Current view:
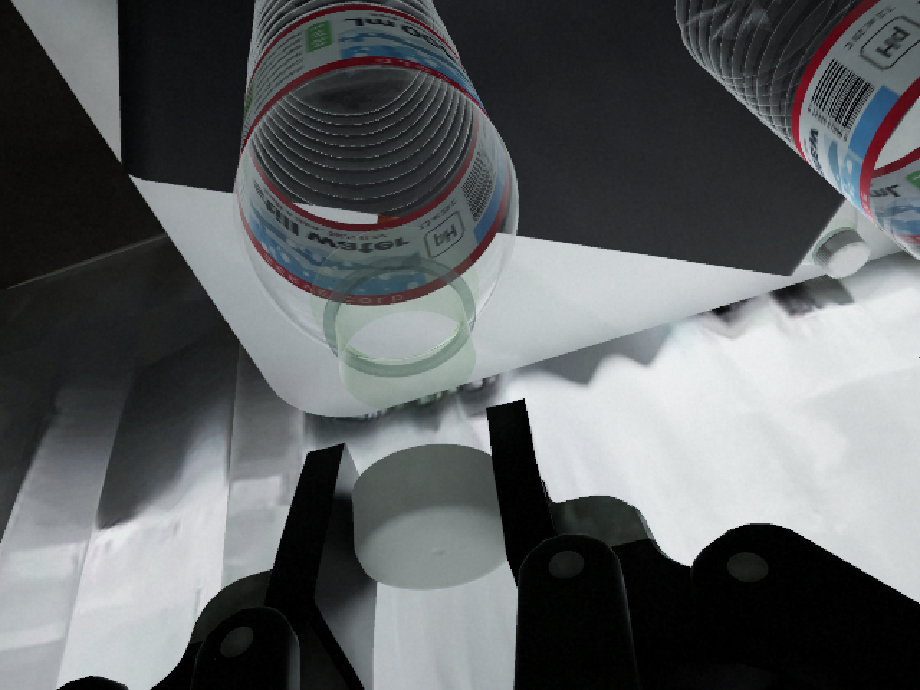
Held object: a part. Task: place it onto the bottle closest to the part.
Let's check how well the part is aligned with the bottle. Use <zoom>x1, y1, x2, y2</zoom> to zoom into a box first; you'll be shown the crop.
<zoom>180, 100, 710, 630</zoom>
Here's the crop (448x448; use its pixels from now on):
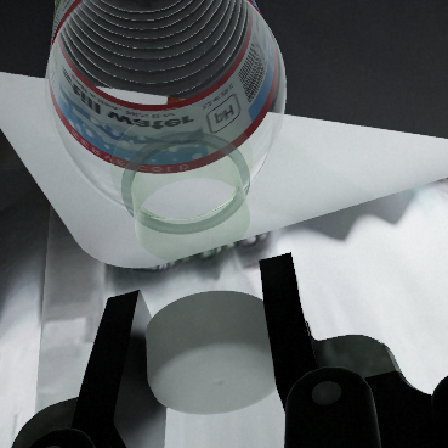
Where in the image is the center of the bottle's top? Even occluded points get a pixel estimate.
(187, 188)
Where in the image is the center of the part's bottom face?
(212, 333)
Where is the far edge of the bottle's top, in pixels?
(195, 234)
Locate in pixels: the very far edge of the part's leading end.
(219, 369)
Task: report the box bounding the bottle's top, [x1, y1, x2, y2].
[121, 135, 250, 235]
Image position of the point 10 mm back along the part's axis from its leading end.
(217, 376)
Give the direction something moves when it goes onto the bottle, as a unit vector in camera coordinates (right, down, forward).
[-0.18, -0.67, 0.72]
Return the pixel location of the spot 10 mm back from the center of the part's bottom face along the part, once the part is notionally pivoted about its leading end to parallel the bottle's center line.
(220, 376)
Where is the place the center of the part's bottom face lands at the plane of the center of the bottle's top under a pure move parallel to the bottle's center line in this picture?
(195, 240)
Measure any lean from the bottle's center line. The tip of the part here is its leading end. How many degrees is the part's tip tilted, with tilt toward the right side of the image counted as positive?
3.1°
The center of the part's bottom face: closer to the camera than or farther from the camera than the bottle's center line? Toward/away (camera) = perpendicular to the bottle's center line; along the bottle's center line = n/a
Farther
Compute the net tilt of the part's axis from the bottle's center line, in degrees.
3.1
